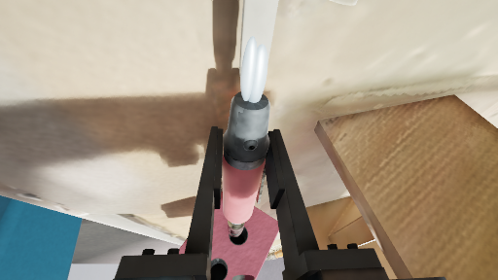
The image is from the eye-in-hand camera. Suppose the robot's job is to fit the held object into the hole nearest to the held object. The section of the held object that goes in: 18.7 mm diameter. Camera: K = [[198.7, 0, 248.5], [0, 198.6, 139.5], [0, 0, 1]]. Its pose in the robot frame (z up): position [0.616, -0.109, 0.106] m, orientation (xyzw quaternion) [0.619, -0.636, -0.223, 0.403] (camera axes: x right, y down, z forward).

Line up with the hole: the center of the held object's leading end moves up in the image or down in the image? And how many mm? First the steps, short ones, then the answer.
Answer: Leading end at [235, 230], hole at [238, 234]
Gap along the axis ≈ 9.6 mm
Pushed straight in, it lands at [234, 232]
Its miss has a component of 2.3 px up in the image
Scale that way ≈ 0.97 px/mm
Offset = 2.3 / 0.97 = 2.4 mm
=> Down, 2.4 mm
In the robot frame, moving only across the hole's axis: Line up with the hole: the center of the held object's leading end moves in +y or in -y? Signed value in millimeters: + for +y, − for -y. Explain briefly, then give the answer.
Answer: Move right ≈ 4.2 mm, along [0.00, -0.97, 0.24]
Move down in the image ≈ 2.4 mm, along [0.00, 0.24, 0.97]
y: 4.2 × -0.97 + 2.4 × 0.24 = -3.5 mm
=> -3.5
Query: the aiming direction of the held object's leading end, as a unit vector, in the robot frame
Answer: [-0.99, 0.04, 0.12]
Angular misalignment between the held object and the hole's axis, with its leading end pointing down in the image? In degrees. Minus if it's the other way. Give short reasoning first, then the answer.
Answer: Leading end at [235, 230]
50 mm back along its center line: [237, 208]
If it were straight, that would be at [237, 215]
The difference has a component of 7.3 px up in the image
At about 1.14 px/mm, that's 7.3 / 1.14 = 6.4 mm
Its tail end leans asin(6.4 / 50) = 7° that way, so its leading end points down in the image
=> 7
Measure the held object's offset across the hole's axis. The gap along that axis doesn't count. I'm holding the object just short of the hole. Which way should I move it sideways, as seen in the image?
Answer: Right.
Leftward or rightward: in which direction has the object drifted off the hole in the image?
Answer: Leftward
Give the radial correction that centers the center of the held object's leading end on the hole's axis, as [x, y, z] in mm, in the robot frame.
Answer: [0.0, -3.5, 3.3]
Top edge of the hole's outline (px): [238, 225]
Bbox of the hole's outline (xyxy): [229, 225, 247, 244]
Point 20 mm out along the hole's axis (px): [239, 230]
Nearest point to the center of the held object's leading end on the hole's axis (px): [239, 232]
